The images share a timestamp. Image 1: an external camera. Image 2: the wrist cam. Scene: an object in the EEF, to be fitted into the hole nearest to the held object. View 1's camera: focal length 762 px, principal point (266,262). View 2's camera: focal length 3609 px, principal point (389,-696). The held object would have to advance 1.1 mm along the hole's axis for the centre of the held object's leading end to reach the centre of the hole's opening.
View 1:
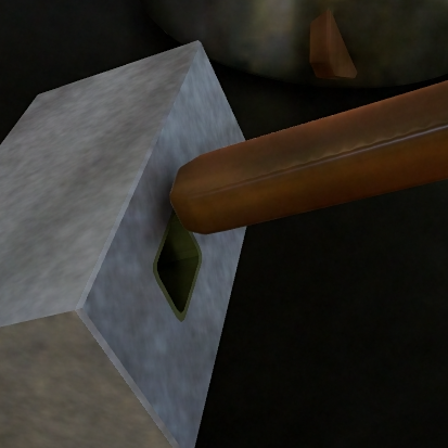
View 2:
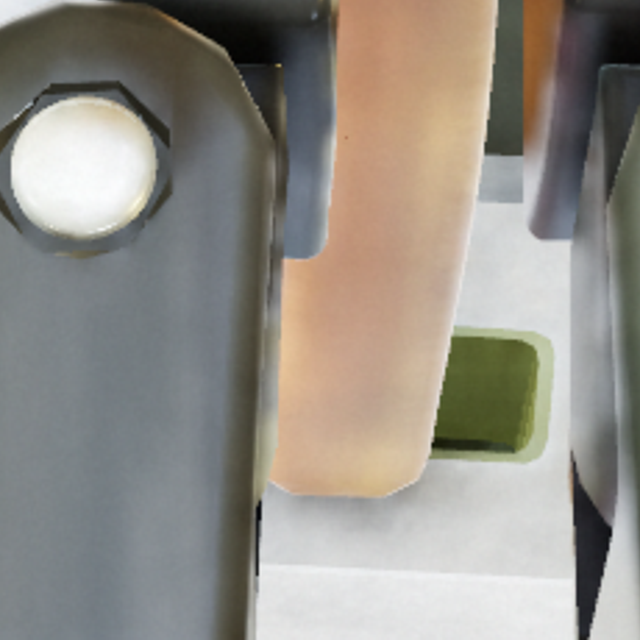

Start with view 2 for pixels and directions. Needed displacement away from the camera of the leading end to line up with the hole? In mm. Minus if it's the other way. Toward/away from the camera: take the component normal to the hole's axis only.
5.7

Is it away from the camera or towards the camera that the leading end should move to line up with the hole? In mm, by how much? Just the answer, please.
5.7 mm away

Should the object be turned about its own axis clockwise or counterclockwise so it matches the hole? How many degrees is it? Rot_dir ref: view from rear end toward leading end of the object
2° clockwise

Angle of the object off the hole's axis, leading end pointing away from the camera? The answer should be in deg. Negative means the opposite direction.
-1
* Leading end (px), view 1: (179,199)
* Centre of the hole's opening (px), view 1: (179,261)
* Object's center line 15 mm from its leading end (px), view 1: (284,173)
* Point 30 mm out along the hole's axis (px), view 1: (403,208)
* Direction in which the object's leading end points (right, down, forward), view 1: [-0.93, 0.20, 0.31]
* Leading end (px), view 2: (342,456)
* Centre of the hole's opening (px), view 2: (442,391)
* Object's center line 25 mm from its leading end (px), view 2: (356,301)
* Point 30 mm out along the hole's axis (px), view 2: (470,205)
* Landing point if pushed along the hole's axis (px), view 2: (341,462)
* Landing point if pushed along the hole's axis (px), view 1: (172,201)

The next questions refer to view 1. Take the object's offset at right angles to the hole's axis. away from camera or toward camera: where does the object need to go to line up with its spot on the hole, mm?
toward camera, 2.8 mm

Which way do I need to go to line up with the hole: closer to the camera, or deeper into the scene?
Closer to the camera.
